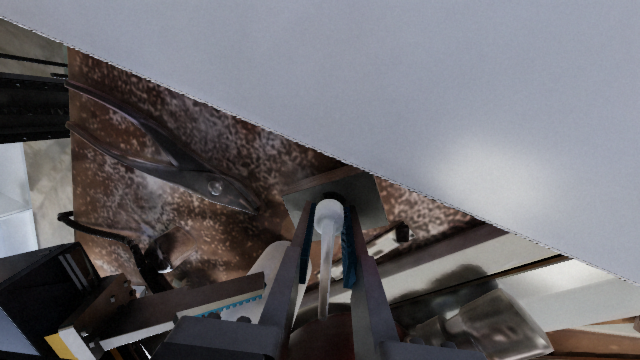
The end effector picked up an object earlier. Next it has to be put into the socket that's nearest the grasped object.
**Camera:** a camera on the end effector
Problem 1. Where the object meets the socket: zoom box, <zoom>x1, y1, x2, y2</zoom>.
<zoom>250, 160, 400, 310</zoom>
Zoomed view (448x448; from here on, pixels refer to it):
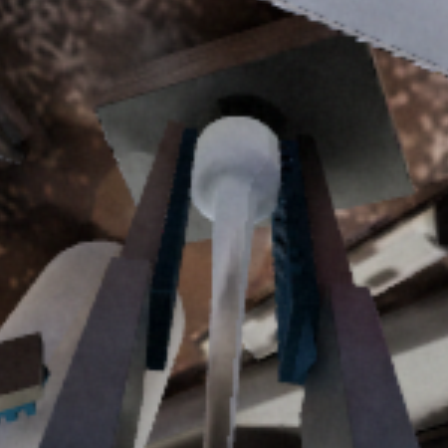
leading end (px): (238, 154)
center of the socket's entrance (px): (244, 139)
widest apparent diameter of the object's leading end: 88 px
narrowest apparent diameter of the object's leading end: 76 px
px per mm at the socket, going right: 4.4
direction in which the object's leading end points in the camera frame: [0.08, -0.37, 0.93]
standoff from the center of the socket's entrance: 7 mm
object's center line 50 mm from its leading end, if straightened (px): (189, 312)
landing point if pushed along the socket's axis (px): (242, 141)

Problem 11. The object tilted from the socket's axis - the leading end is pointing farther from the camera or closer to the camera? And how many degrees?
closer, 2°

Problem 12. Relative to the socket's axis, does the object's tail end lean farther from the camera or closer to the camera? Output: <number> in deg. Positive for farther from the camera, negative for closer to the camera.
2
